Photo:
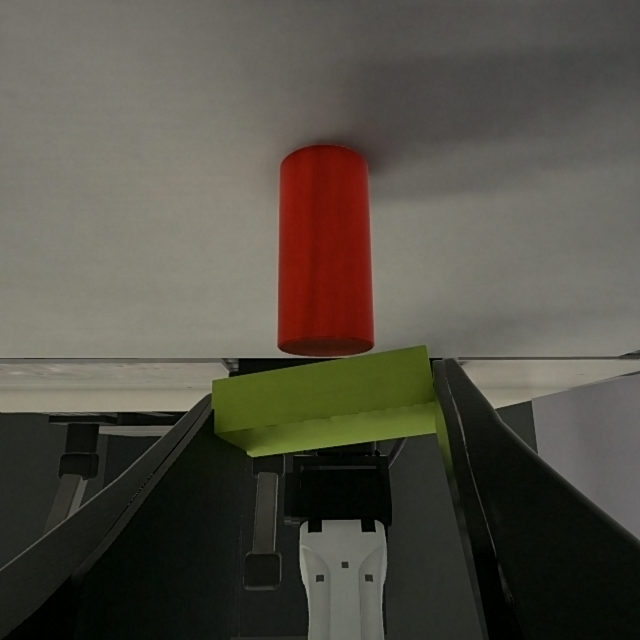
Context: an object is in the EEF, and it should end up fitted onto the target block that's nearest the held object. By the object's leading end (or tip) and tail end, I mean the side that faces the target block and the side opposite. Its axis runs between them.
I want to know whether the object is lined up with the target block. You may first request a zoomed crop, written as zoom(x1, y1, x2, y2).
zoom(210, 270, 530, 590)
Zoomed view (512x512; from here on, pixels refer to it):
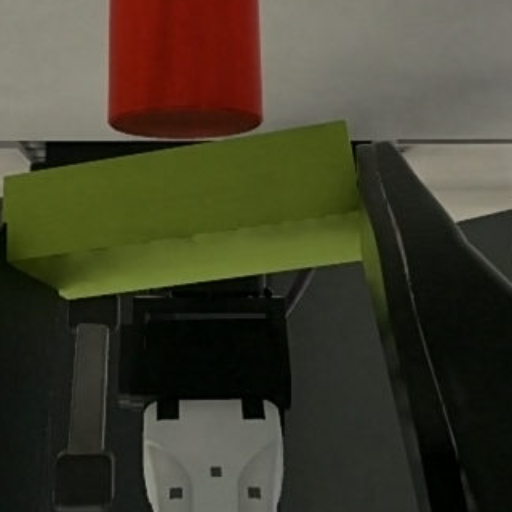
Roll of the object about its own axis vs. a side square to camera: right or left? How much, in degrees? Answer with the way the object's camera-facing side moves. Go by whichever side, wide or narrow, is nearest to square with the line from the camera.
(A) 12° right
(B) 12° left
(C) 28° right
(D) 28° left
B
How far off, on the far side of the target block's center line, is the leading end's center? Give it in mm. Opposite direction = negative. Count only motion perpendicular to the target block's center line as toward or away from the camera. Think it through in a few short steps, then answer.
Leading end at [188, 178], target block at [185, 125]
Gap along the axis ≈ 8.3 mm
Pushed straight on, it lands at [187, 125]
Its miss has a component of 0.3 px to the near side
Scale that way ≈ 1.26 px/mm
Offset = 0.3 / 1.26 = 0.2 mm
Answer: -0.2
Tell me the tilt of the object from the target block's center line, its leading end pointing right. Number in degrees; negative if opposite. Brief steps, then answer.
Leading end at [188, 178]
10 mm back along its center line: [193, 240]
If it were straight, that would be at [189, 243]
The difference has a component of 4.3 px right
At about 6.65 px/mm, that's 4.3 / 6.65 = 0.6 mm
Its tail end leans asin(0.6 / 10) = 3° that way, so its leading end points left
Answer: -3
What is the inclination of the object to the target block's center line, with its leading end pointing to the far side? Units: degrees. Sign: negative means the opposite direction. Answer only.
+13
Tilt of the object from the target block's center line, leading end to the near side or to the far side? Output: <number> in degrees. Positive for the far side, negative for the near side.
+13
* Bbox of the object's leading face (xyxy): [2, 117, 357, 224]
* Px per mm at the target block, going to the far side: 1.3
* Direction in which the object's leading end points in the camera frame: [-0.07, -0.88, 0.47]
